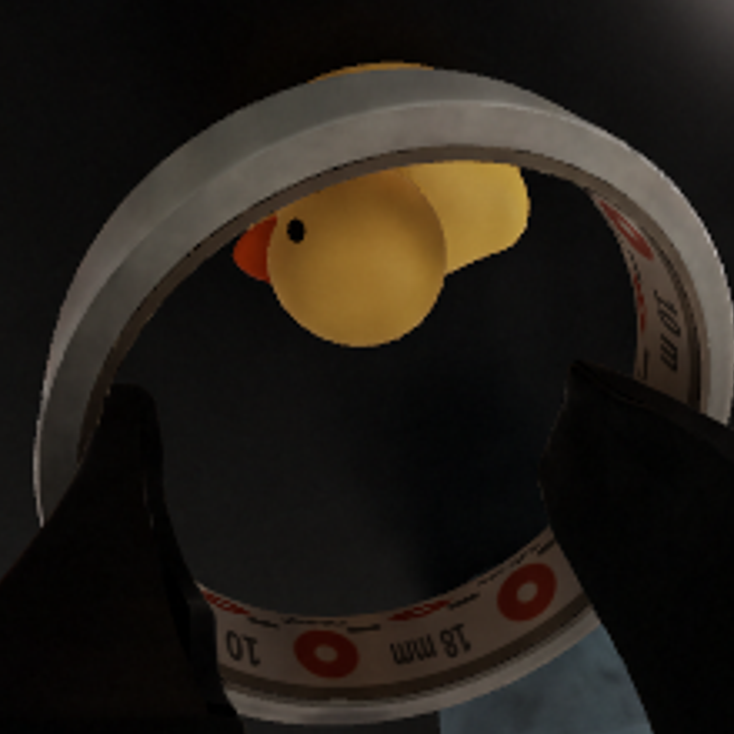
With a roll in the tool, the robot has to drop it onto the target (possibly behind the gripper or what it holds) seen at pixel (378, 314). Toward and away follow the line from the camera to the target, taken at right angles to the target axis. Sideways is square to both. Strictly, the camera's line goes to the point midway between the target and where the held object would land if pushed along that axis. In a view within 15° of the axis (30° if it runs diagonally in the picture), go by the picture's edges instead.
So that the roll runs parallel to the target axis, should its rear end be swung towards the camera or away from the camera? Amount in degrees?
16 degrees away
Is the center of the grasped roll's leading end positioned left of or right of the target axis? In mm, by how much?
3 mm left
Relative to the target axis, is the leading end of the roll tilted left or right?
left
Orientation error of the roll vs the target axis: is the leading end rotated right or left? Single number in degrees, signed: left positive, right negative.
5
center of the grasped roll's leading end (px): (381, 402)
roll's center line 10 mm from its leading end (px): (400, 442)
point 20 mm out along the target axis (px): (412, 414)
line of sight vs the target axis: 44 degrees
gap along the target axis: 17 mm
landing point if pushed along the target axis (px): (355, 318)
